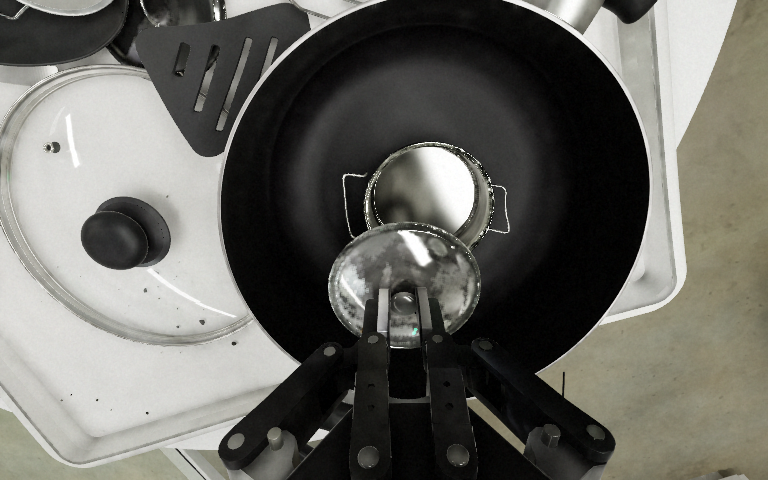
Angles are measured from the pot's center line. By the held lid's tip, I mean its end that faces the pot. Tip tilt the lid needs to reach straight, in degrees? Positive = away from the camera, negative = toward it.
+6°

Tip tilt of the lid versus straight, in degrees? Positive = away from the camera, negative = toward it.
-6°

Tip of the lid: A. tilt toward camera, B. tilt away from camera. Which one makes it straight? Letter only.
B

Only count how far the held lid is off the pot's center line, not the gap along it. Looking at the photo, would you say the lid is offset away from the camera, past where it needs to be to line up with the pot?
Yes

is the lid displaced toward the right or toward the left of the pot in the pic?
toward the left
